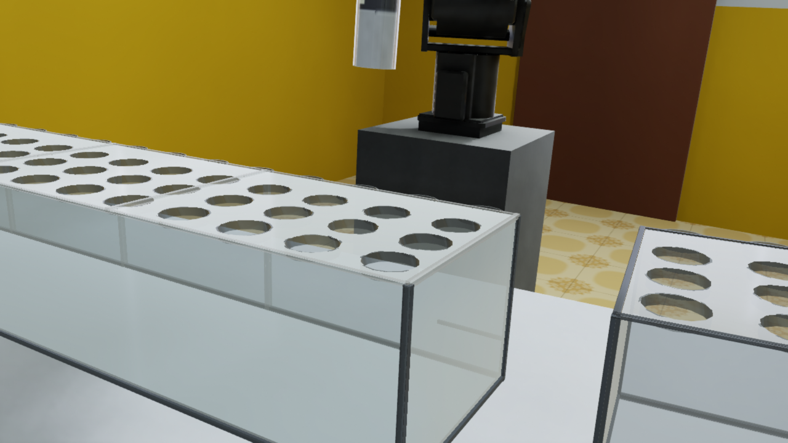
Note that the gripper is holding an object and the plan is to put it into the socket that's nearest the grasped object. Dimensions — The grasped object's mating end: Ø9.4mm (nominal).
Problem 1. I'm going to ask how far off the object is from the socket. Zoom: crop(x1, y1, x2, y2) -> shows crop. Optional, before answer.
crop(190, 0, 510, 320)
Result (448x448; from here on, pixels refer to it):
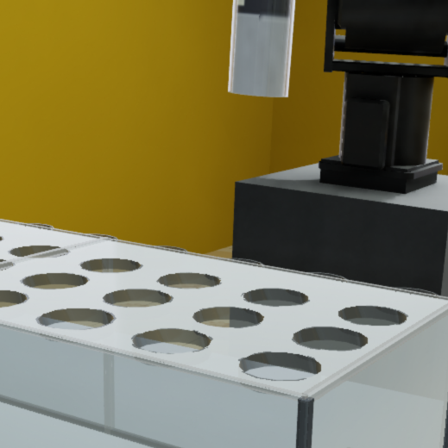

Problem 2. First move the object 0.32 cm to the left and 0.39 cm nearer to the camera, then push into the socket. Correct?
Yes. It's already straight, so go ahead.

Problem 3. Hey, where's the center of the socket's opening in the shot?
(228, 317)

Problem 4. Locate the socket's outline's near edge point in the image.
(227, 328)

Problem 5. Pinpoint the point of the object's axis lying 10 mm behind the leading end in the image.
(262, 28)

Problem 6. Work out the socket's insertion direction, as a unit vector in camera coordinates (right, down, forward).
[-0.06, 0.96, 0.29]

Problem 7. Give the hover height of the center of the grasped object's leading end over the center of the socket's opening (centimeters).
3.59

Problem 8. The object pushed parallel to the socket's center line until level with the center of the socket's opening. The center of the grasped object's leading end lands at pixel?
(247, 311)

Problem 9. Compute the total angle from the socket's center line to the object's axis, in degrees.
1
